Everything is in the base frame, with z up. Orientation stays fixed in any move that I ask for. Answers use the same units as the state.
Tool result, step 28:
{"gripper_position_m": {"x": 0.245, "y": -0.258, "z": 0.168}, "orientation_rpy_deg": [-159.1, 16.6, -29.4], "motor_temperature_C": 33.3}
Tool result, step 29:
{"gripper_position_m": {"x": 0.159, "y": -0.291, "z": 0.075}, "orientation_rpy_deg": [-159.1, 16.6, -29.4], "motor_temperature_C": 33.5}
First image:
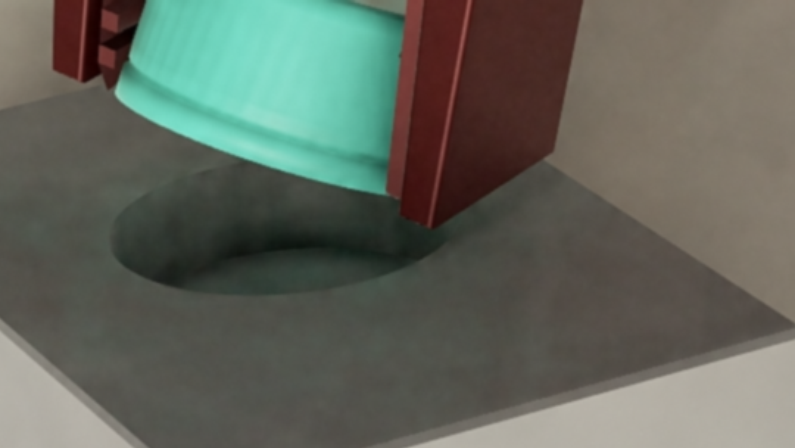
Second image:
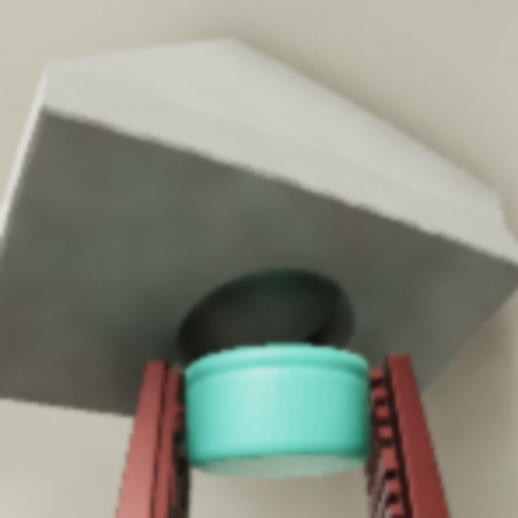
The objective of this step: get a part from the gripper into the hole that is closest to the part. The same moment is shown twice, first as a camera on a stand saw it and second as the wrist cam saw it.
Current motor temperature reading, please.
33.5 C
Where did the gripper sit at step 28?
{"x": 0.245, "y": -0.258, "z": 0.168}
